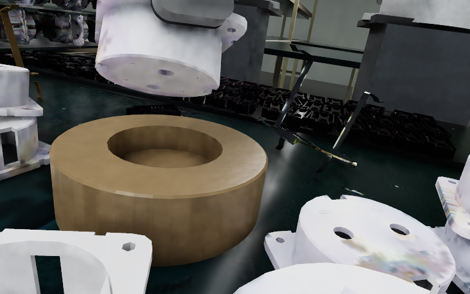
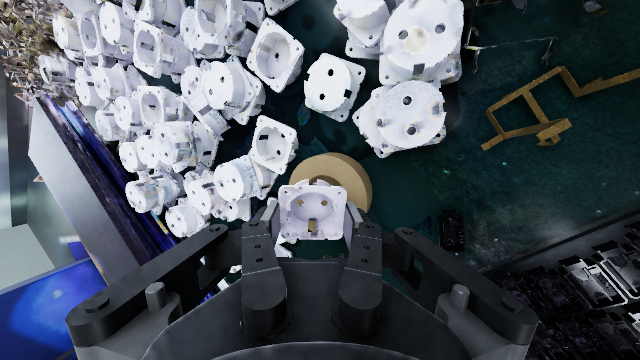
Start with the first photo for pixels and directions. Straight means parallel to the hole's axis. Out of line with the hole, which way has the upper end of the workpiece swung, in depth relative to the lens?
Away from the lens
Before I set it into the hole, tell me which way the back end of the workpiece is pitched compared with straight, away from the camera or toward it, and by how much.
Away from the camera by 27°
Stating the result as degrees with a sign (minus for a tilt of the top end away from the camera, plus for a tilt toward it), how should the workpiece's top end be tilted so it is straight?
+27°
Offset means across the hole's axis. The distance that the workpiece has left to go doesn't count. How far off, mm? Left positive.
3.8 mm
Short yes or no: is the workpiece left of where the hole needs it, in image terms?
Yes
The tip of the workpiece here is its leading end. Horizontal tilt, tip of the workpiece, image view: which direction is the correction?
Right
